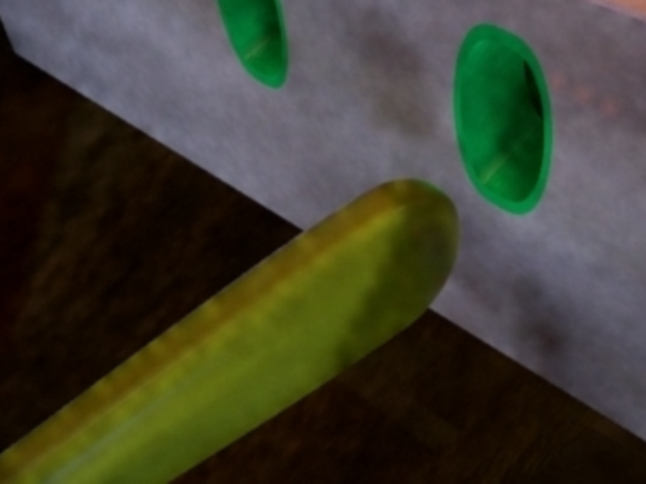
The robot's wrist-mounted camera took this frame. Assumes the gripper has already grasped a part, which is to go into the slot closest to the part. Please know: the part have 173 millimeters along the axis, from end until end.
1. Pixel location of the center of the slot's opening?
(501, 125)
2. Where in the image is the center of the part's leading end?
(454, 216)
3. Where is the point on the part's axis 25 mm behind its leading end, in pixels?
(277, 334)
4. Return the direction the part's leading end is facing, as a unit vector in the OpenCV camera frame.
[0.83, -0.48, 0.27]
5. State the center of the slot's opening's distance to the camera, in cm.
12.8 cm
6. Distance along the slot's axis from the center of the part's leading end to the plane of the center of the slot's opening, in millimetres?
9.1 mm
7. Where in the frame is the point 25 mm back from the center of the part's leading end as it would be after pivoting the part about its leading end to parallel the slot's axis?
(315, 366)
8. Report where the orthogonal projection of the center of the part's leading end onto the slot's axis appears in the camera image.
(454, 174)
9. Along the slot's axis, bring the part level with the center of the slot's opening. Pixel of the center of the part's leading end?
(498, 168)
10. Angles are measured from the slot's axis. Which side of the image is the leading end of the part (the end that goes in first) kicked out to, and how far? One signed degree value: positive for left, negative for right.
-12°
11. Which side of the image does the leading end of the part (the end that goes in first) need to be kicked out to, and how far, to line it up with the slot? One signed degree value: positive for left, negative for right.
12°
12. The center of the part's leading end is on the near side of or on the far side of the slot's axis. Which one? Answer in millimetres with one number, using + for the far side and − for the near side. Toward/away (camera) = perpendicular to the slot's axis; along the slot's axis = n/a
+6.8
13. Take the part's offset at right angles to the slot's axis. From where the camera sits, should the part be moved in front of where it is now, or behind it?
in front
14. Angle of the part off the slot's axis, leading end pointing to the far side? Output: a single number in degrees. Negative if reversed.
-8
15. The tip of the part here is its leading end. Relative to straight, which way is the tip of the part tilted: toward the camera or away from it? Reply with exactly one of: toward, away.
toward
